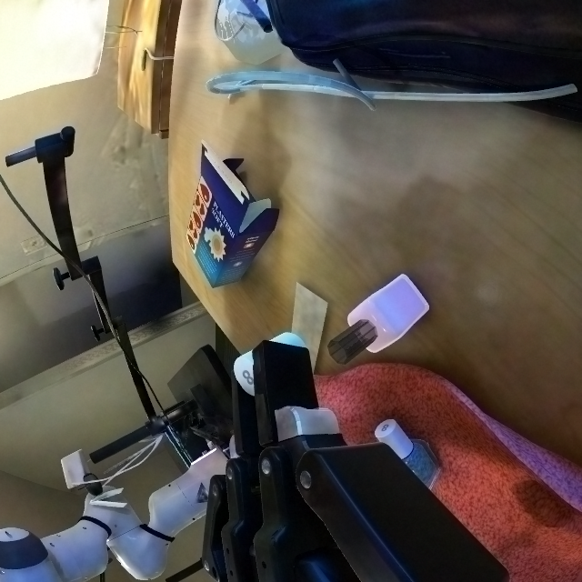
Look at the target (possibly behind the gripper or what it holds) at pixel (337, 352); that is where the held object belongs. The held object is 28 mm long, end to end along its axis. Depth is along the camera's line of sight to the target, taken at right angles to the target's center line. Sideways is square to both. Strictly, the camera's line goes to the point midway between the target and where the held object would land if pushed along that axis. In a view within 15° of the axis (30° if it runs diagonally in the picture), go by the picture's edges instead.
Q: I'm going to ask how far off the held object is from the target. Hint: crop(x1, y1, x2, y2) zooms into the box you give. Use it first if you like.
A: crop(210, 250, 360, 400)
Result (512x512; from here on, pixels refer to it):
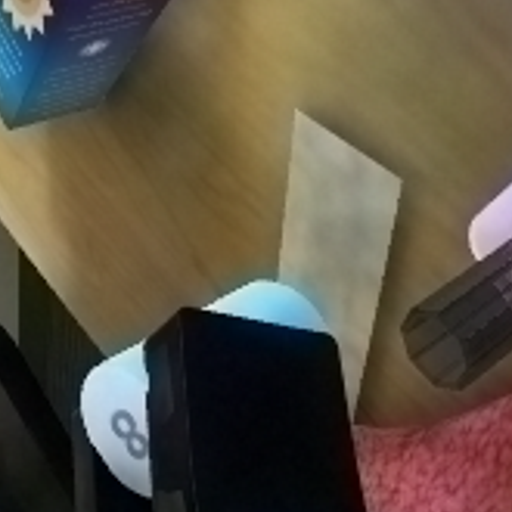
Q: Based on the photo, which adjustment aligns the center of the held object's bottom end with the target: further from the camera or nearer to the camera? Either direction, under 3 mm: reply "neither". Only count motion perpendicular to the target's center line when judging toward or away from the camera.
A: neither
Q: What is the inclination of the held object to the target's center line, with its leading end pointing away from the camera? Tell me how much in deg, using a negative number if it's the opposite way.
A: 15.3
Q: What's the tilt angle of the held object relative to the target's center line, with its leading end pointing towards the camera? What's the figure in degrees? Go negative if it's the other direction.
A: -15.3
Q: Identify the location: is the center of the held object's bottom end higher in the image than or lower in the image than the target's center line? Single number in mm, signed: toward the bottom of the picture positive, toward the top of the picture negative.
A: -12.6
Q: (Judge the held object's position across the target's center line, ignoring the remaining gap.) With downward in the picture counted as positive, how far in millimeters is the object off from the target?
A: -12.6 mm
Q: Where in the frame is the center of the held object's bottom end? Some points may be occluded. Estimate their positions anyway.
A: [279, 344]
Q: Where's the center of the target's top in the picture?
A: [436, 350]
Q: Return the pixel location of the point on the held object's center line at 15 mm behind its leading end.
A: [203, 390]
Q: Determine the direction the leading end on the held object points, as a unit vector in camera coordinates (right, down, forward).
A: [0.61, -0.23, 0.76]
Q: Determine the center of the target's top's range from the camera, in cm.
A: 13.8 cm
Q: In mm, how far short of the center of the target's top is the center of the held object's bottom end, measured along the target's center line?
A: 18.5 mm
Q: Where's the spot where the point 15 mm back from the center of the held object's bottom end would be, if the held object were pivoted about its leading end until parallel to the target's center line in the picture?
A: [189, 400]
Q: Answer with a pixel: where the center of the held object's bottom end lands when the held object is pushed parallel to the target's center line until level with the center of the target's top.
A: [377, 281]
